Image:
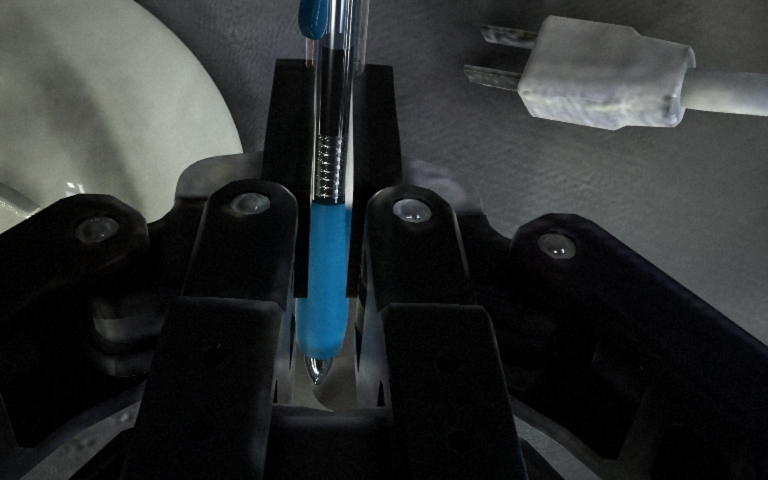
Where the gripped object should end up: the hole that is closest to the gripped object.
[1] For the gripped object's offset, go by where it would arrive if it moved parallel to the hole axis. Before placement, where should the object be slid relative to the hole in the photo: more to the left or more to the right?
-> It should be slid more to the right.
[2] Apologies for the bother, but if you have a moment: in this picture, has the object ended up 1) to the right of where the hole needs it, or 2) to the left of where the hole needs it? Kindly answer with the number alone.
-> 2
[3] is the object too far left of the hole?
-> yes
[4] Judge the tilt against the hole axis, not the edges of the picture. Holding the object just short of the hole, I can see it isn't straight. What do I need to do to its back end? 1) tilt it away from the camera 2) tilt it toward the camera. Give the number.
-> 2
